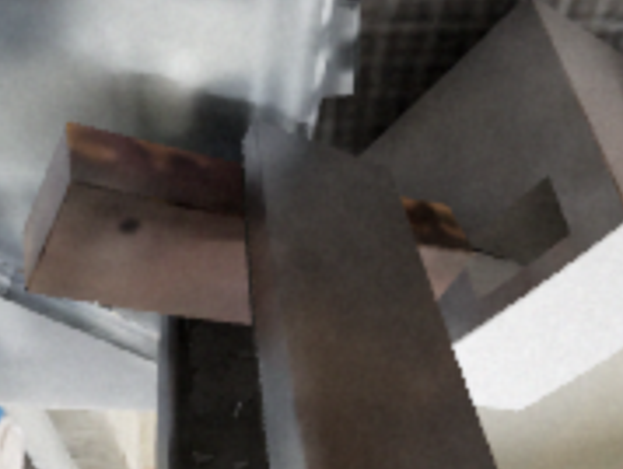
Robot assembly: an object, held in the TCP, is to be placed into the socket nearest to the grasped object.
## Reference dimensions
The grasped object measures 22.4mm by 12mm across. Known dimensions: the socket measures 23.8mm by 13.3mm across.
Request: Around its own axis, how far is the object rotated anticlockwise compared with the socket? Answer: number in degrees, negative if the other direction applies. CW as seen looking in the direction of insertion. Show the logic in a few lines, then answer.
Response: Across its leading end, its midline runs from (394, 312) to (462, 228)
Matched to the socket, that would run from (390, 303) to (467, 238)
So it's rolled about 11° anticlockwise
Final answer: 11
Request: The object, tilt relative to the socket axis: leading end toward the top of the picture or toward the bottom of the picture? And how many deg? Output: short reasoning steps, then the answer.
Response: Leading end at (427, 272)
50 mm back along its center line: (157, 231)
If it were straight, that would be at (168, 185)
The difference has a component of 46.2 px toward the bottom of the picture
At about 6.9 px/mm, that's 46.2 / 6.9 = 6.7 mm
Its rear end leans asin(6.7 / 50) = 8° that way, so its leading end points toward the top of the picture
Final answer: 8 degrees up
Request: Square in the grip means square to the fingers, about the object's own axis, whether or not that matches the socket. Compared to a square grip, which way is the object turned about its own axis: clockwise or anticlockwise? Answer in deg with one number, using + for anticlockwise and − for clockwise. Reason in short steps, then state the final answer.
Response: Across its leading end, its midline runs from (394, 312) to (462, 228)
Square in the fingers, that would run from (393, 311) to (463, 229)
So it's rolled about 2° anticlockwise
Final answer: 2
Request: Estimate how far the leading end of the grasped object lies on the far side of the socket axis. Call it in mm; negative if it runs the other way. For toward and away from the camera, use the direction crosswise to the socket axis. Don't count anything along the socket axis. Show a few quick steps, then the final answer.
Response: Leading end at (427, 272), socket at (512, 239)
Gap along the axis ≈ 13.7 mm
Pushed straight in, it lands at (481, 288)
Its miss has a component of 14.0 px further from the camera
Scale that way ≈ 3.78 px/mm
Offset = 14.0 / 3.78 = 3.7 mm
Final answer: 3.7
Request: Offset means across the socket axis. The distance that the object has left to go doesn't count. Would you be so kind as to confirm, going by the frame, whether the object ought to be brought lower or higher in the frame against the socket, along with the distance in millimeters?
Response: Higher, 10.3 mm
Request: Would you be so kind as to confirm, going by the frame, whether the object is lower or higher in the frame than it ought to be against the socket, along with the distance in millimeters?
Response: Lower, 10.3 mm
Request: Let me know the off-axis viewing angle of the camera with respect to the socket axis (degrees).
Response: 45
